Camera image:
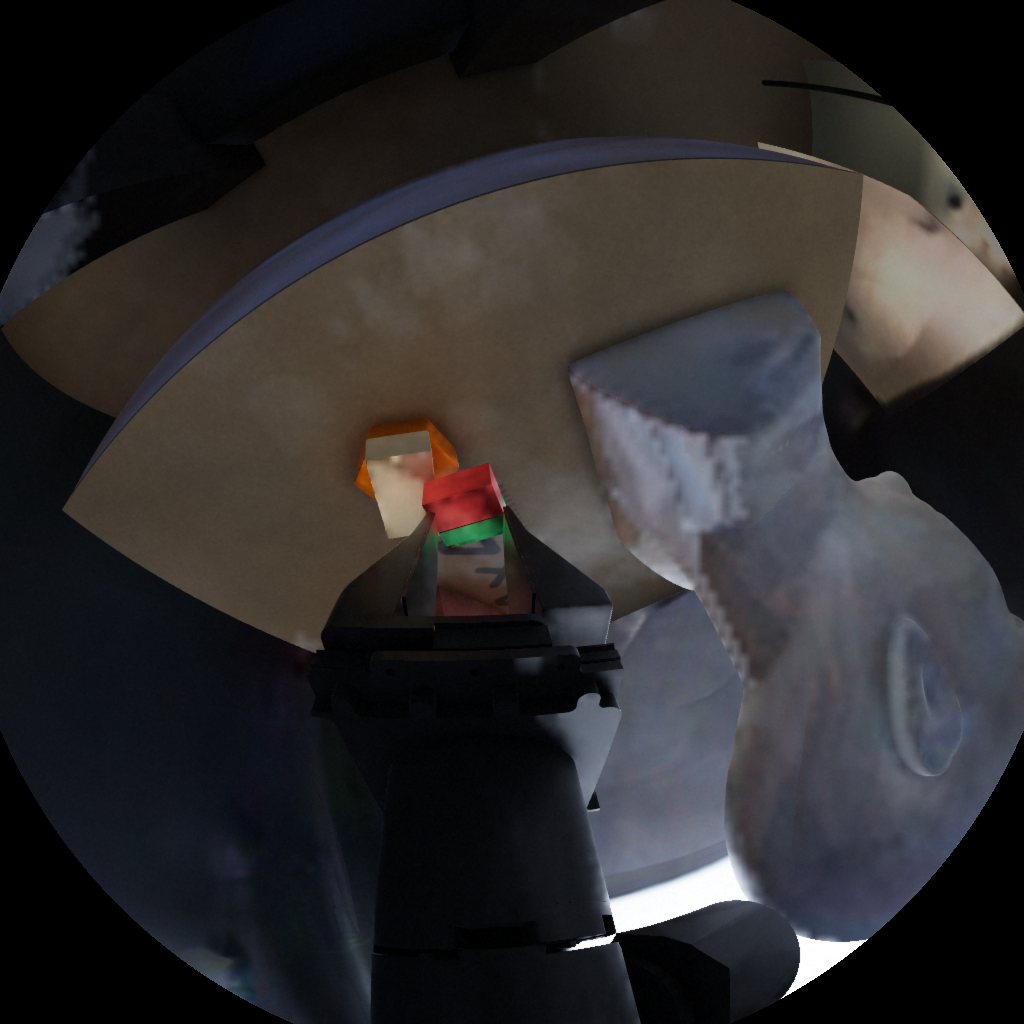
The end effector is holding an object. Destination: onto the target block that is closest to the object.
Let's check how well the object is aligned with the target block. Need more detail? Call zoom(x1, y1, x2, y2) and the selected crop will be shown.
zoom(260, 310, 580, 630)
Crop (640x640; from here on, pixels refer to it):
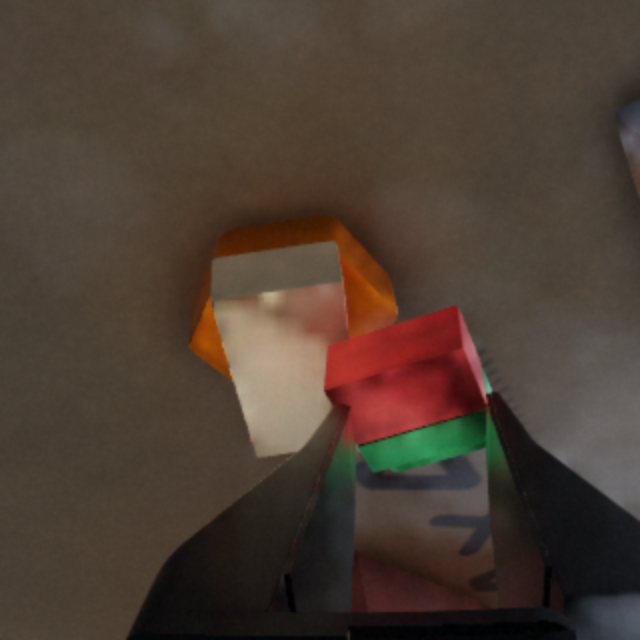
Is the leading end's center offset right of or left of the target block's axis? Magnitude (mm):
28 mm right
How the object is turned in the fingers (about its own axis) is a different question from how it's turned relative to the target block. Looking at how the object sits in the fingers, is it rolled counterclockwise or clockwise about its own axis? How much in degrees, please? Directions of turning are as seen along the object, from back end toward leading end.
18.3° counterclockwise
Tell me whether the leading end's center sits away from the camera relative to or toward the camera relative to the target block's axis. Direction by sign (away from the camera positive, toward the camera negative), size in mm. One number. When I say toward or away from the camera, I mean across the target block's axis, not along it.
-2
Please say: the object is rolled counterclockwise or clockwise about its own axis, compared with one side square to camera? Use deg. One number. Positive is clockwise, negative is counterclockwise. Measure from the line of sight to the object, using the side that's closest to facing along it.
-17.9
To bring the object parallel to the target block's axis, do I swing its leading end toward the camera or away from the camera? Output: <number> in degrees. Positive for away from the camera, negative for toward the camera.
-9.6
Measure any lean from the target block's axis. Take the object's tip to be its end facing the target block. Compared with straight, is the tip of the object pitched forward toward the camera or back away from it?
The tip is pitched back away from the camera.
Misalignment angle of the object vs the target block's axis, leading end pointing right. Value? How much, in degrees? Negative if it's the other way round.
7.7
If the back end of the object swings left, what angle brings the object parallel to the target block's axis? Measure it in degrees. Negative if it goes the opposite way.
-7.7
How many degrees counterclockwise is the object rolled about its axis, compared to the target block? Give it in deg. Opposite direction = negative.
18.0
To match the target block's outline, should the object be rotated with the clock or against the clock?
with
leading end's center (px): [412, 369]
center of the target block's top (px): [293, 380]
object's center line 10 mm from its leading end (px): [413, 397]
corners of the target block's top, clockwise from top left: [209, 301], [344, 281], [362, 443], [256, 460]
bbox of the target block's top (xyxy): [209, 281, 362, 460]
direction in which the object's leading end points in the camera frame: [-0.12, -0.67, 0.74]
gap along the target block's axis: 5 mm
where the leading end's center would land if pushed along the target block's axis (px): [408, 354]
